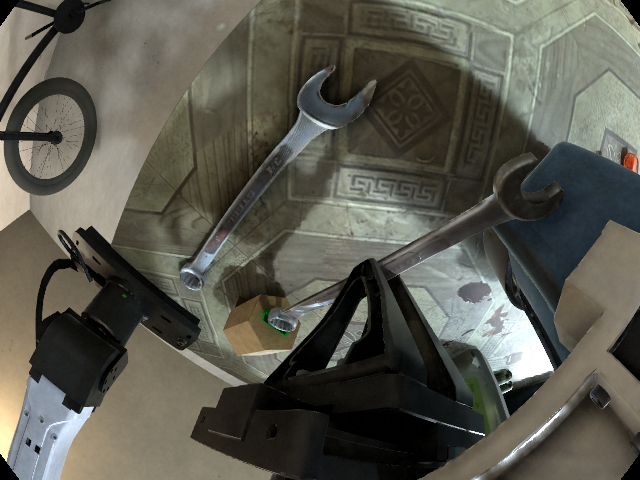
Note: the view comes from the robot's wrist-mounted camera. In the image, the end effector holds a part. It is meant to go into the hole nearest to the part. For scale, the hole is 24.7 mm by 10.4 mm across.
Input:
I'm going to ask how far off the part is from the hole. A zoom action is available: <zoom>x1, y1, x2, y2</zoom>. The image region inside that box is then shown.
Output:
<zoom>260, 260, 380, 380</zoom>
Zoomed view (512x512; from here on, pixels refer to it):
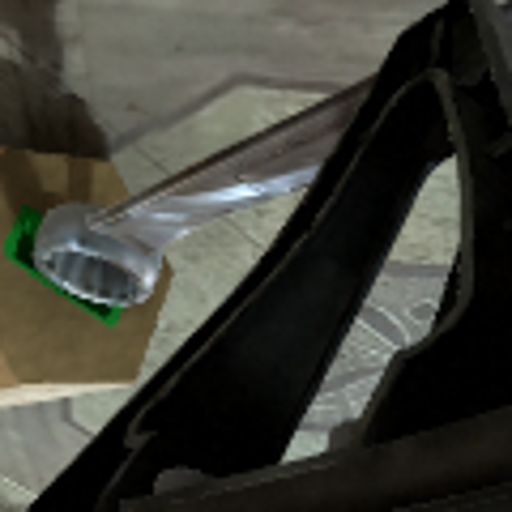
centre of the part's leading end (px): (65, 267)
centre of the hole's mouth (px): (69, 267)
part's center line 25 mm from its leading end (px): (136, 238)
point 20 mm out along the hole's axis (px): (130, 246)
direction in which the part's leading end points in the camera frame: [-0.63, 0.44, 0.64]
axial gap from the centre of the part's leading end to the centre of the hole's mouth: 3 mm
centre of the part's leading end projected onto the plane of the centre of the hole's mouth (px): (56, 271)
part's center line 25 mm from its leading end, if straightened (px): (144, 240)
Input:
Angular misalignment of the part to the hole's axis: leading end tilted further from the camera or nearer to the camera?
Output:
further
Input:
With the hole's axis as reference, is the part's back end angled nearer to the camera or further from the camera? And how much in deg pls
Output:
3° nearer
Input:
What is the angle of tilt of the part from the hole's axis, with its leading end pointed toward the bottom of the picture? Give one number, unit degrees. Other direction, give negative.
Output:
2
